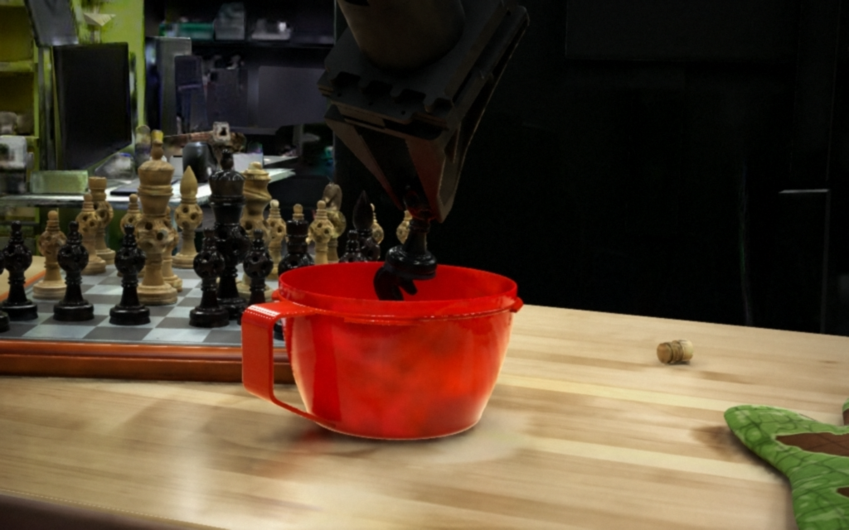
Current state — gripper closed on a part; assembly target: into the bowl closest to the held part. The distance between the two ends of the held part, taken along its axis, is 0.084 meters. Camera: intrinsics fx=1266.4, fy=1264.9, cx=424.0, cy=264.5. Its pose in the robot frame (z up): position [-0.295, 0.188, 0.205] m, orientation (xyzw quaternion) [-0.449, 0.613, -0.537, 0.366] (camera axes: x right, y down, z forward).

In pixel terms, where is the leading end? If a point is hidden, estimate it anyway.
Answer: (409, 270)
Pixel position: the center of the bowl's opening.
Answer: (398, 280)
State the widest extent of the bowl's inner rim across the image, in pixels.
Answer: 233 px
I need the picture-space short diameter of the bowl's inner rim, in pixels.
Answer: 39 px
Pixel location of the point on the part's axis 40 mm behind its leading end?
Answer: (423, 205)
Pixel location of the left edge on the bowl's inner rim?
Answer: (281, 276)
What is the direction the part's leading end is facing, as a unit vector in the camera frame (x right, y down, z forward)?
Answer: [-0.20, 0.92, 0.33]
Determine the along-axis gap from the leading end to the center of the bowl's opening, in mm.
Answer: 6 mm
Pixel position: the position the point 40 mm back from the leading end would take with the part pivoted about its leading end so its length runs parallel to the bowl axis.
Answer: (411, 201)
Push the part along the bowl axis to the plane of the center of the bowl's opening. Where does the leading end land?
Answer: (409, 280)
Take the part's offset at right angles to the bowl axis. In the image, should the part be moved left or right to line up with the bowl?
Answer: Left
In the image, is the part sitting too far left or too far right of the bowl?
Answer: Right
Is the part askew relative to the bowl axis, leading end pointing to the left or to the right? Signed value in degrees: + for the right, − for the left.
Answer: -9
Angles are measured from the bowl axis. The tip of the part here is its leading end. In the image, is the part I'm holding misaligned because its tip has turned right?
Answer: No
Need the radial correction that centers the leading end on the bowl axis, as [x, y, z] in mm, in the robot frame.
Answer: [3.0, 5.7, 0.0]
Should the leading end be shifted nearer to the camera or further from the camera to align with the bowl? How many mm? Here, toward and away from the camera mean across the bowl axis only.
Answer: Unclear from this view: somewhere between 3 mm nearer and 12 mm further. I'd look again from closer, or from another side.
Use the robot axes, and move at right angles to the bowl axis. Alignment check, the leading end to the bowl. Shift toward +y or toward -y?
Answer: +y
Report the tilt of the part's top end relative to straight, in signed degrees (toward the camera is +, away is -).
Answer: +11°
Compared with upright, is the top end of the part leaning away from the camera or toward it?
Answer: toward
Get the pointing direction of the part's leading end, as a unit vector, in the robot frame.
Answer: [0.23, 0.09, -0.97]
